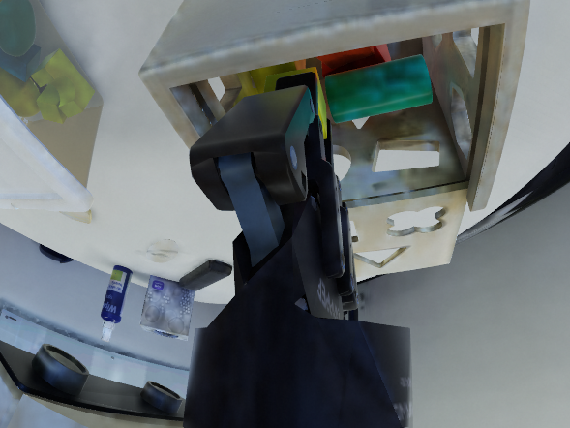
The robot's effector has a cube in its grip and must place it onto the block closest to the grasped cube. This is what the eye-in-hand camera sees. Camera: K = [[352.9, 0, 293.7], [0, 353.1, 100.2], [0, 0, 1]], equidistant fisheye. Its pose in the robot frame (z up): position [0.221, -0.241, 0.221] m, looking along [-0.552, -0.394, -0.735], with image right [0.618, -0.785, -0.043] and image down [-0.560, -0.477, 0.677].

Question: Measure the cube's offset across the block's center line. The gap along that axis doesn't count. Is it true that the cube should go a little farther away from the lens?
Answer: Yes
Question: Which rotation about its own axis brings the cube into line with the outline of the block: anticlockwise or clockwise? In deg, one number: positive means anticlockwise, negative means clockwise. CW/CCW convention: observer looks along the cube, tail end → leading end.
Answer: 2
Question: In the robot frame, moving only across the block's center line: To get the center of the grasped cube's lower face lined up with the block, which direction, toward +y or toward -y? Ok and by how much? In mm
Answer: 9.0 mm +y
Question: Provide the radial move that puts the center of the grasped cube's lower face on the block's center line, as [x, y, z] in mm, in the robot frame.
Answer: [-9.7, 9.0, 0.0]
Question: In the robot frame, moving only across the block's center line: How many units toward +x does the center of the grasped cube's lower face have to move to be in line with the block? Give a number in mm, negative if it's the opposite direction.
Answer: -9.7
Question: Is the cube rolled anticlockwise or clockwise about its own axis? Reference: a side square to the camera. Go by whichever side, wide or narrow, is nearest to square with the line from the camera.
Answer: anticlockwise
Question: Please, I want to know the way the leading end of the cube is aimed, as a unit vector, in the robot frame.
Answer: [-0.04, -0.03, -1.00]
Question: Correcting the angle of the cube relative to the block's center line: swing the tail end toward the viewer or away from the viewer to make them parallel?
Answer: away
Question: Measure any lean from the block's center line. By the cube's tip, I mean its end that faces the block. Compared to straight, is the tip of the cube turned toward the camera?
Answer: No
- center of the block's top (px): [276, 81]
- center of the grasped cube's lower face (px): [296, 90]
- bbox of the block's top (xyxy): [246, 58, 305, 102]
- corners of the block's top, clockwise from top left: [246, 68], [292, 58], [305, 94], [262, 102]
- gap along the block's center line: 10.4 mm
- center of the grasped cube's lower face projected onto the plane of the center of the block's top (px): [297, 79]
